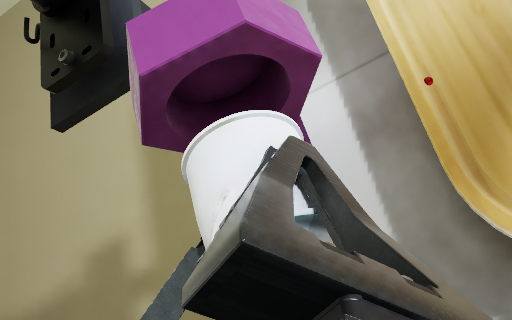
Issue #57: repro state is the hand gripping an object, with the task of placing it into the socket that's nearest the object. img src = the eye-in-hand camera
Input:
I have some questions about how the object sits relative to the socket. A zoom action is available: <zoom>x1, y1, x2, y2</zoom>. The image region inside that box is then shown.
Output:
<zoom>120, 0, 360, 240</zoom>
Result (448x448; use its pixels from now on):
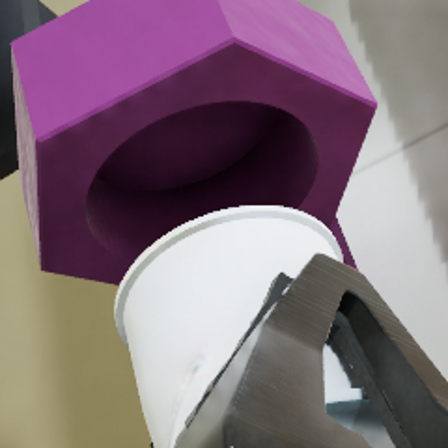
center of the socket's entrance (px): [205, 192]
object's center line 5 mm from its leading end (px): [237, 309]
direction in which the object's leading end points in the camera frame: [-0.29, -0.73, 0.61]
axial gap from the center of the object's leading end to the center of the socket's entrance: 23 mm
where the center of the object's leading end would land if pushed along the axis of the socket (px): [200, 208]
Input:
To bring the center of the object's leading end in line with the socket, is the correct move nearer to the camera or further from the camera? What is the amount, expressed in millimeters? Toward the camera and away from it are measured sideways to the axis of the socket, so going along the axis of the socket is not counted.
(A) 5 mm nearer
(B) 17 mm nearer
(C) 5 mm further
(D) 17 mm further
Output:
A
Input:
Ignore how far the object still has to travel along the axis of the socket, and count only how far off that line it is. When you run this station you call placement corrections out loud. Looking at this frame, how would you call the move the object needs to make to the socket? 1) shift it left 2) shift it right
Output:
2
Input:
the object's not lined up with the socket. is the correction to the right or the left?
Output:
to the right
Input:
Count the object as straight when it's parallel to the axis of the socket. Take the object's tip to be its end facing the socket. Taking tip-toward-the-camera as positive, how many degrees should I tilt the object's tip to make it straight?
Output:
7.7 degrees
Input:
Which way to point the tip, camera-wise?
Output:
Toward the camera.
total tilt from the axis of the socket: 7.7°
